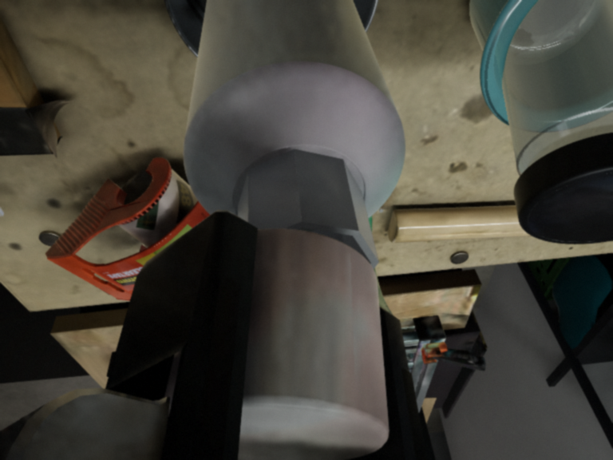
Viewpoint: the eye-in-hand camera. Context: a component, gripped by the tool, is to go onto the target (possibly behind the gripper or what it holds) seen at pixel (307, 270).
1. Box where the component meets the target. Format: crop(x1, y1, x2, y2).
crop(100, 100, 460, 460)
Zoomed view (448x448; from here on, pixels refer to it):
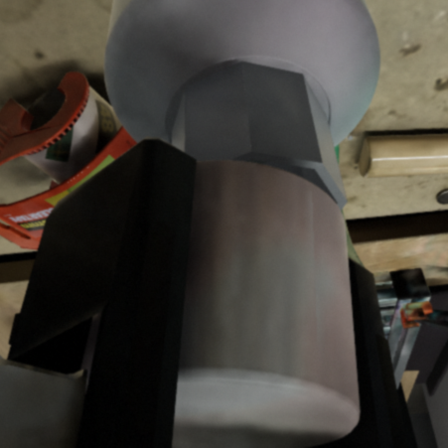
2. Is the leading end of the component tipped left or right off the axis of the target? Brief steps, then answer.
Leading end at (230, 230)
20 mm back along its center line: (219, 373)
If it were straight, that would be at (240, 370)
The difference has a component of 21.1 px left
At about 8.43 px/mm, that's 21.1 / 8.43 = 2.5 mm
Its back end leans asin(2.5 / 20) = 7° that way, so its leading end points right
Answer: right
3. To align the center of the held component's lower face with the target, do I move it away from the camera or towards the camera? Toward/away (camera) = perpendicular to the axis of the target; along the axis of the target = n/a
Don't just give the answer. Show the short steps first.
Leading end at (230, 230), target at (258, 212)
Gap along the axis ≈ 4.4 mm
Pushed straight on, it lands at (229, 205)
Its miss has a component of 9.8 px towards the camera
Scale that way ≈ 4.0 px/mm
Offset = 9.8 / 4.0 = 2.4 mm
Answer: away
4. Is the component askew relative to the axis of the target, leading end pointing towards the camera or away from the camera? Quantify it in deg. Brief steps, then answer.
Leading end at (230, 230)
20 mm back along its center line: (219, 373)
If it were straight, that would be at (240, 370)
The difference has a component of 2.7 px away from the camera
At about 3.19 px/mm, that's 2.7 / 3.19 = 0.8 mm
Its back end leans asin(0.8 / 20) = 2° that way, so its leading end points towards the camera
Answer: towards, 2 deg
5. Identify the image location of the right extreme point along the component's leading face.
(344, 231)
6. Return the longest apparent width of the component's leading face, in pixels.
229 px
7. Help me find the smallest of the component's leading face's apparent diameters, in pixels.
122 px
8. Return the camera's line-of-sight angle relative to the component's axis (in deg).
58 deg
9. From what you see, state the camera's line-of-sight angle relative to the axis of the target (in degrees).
54 deg
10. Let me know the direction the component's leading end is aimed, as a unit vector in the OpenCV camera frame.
[0.04, -0.78, 0.63]
